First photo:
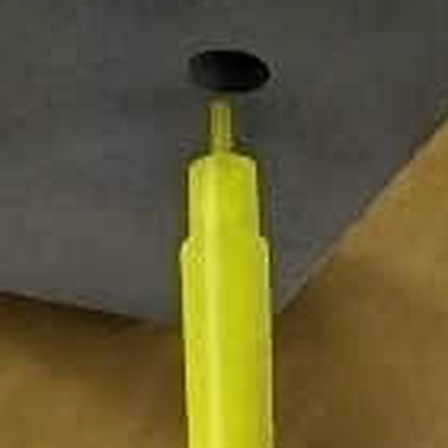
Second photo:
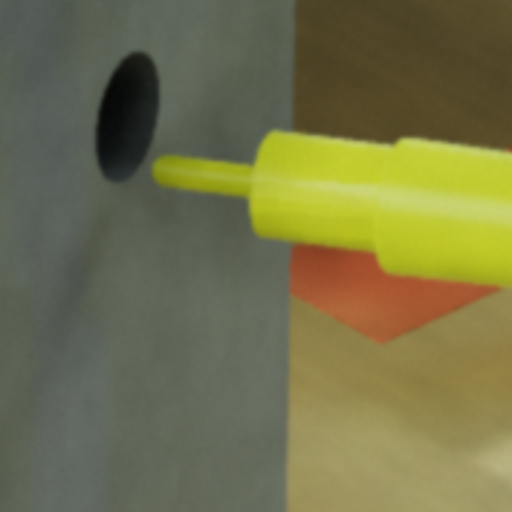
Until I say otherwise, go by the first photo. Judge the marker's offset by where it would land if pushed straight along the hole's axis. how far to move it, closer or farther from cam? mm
closer, 4 mm
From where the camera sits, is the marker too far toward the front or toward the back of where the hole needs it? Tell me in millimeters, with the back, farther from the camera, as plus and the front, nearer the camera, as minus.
+4 mm
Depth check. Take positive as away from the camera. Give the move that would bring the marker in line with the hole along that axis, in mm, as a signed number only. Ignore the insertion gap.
-4
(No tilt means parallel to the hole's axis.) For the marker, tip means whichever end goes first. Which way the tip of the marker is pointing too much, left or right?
It points too much to the left.
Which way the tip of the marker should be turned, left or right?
It should be turned to the right.
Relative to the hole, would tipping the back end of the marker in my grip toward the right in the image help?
No
